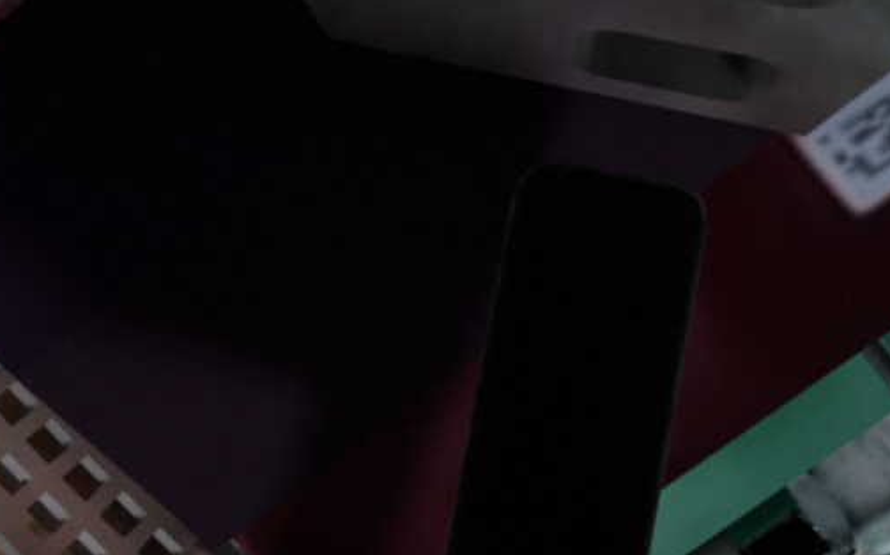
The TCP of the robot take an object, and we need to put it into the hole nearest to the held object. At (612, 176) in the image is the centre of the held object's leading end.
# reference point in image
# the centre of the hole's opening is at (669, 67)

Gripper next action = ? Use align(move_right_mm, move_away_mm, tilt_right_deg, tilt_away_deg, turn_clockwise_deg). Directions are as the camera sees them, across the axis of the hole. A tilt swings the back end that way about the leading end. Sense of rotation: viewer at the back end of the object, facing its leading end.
align(4.2, -5.0, -1, 0, 0)
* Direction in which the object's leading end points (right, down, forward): [0.21, -0.96, 0.19]

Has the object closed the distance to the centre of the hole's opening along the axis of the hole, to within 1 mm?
No
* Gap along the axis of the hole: 1.4 cm
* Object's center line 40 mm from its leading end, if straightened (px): (546, 503)
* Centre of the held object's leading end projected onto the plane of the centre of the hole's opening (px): (633, 74)
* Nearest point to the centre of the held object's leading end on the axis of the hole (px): (648, 174)
